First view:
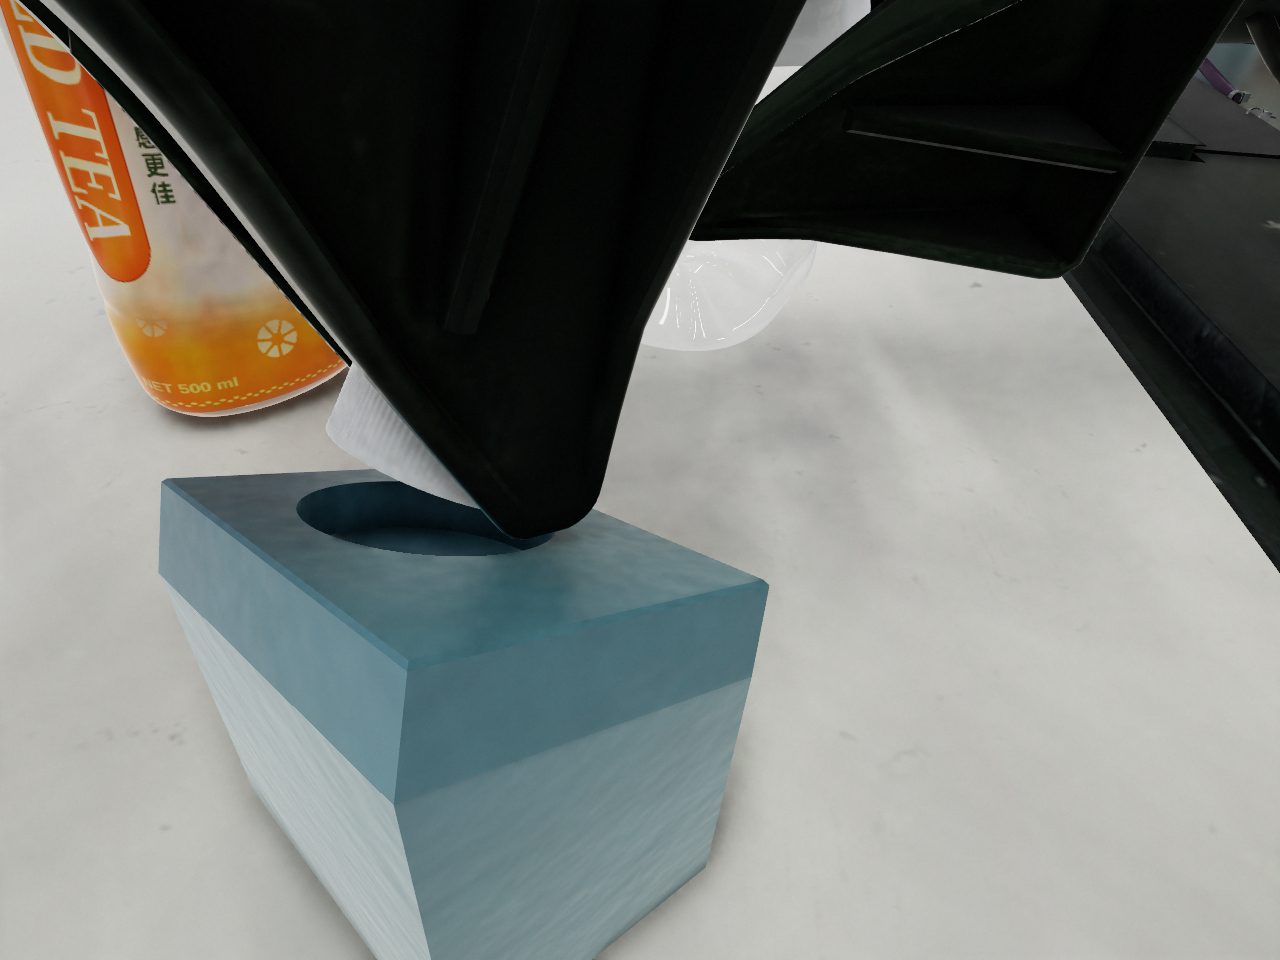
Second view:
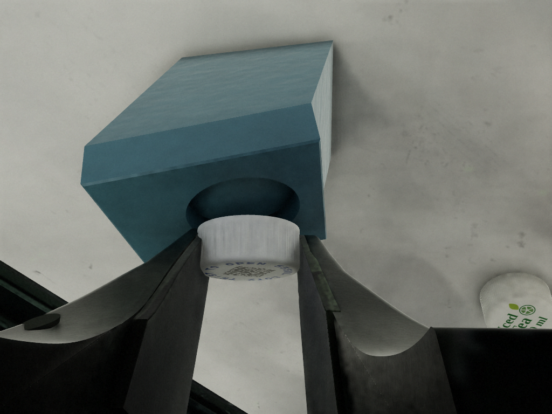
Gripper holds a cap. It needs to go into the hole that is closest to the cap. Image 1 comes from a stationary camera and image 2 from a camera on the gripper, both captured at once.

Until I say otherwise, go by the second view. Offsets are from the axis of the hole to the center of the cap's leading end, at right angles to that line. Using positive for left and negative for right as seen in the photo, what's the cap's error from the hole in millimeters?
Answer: -0.8 mm

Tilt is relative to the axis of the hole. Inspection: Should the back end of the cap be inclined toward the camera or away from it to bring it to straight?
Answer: The back end should be inclined 14° toward the camera.

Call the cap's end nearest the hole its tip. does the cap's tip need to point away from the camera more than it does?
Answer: yes

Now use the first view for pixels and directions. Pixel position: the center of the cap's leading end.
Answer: (435, 466)

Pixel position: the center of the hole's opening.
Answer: (431, 514)

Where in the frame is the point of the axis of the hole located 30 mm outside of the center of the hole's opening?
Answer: (453, 294)

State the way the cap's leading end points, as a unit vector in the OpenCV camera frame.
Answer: [-0.41, 0.90, 0.14]

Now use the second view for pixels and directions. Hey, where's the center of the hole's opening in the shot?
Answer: (243, 212)

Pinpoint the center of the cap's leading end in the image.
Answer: (248, 230)

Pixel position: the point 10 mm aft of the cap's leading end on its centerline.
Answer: (248, 263)

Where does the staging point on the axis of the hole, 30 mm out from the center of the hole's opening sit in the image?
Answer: (254, 304)

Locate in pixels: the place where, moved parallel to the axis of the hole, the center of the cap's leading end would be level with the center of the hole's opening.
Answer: (246, 212)

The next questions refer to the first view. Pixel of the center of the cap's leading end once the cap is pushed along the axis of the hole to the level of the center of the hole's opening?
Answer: (430, 512)
